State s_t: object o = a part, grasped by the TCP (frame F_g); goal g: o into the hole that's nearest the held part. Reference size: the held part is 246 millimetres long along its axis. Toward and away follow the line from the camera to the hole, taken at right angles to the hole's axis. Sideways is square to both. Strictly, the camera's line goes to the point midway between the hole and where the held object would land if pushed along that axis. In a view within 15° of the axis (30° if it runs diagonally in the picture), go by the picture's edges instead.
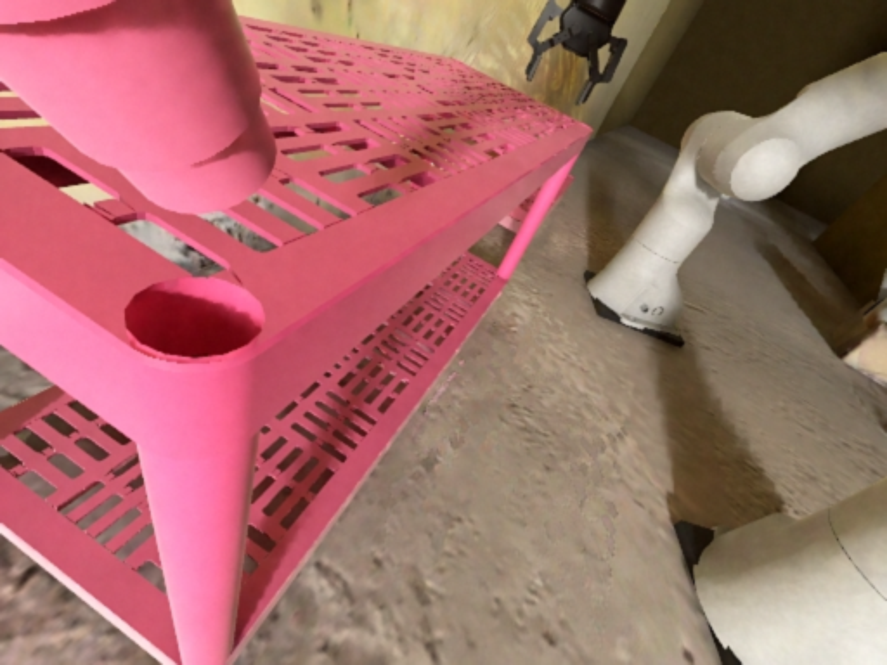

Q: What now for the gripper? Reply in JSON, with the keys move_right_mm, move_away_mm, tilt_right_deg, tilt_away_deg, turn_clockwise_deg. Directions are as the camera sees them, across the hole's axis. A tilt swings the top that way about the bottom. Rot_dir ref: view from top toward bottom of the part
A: {"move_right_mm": -1.1, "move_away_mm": 3.4, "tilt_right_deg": 25, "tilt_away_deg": 25, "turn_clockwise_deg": 0}
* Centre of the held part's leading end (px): (205, 154)
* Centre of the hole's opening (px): (199, 314)
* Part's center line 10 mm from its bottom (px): (157, 85)
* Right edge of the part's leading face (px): (276, 147)
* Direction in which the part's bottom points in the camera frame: [-0.06, 0.31, 0.95]
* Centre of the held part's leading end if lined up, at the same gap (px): (195, 142)
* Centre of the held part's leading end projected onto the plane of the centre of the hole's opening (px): (207, 327)
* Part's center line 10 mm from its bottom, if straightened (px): (204, 68)
